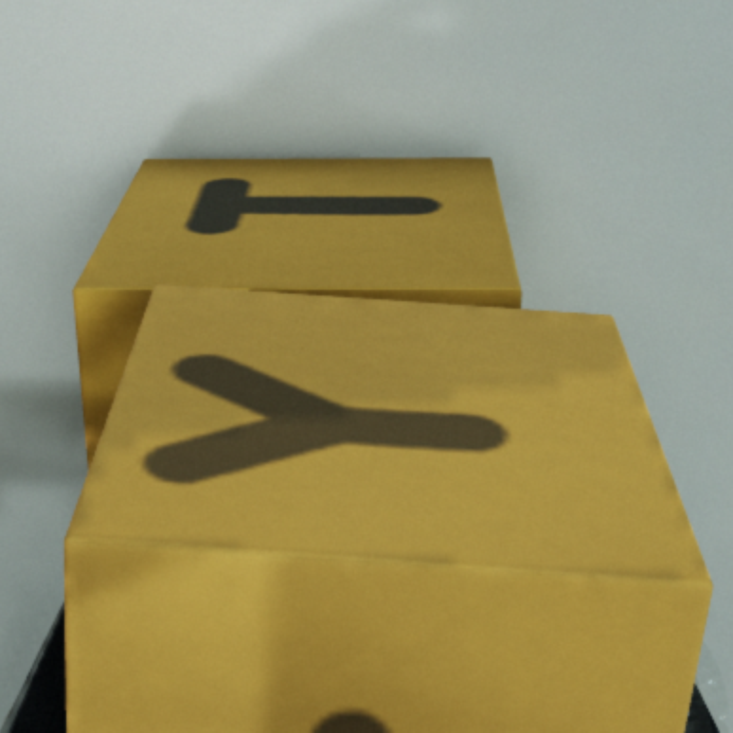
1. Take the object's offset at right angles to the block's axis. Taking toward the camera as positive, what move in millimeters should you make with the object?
-1 mm

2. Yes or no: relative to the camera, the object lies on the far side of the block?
No

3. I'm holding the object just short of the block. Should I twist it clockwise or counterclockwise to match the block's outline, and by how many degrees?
Counterclockwise, 4 degrees.

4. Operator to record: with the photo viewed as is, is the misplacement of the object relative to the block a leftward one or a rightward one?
Rightward

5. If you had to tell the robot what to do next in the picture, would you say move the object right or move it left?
I'd say move it left.

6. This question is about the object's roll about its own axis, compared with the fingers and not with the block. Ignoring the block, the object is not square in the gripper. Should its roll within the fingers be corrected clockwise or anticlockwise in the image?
Anticlockwise

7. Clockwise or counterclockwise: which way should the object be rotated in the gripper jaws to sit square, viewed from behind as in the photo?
Counterclockwise

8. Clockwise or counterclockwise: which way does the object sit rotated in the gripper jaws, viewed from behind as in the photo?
Clockwise
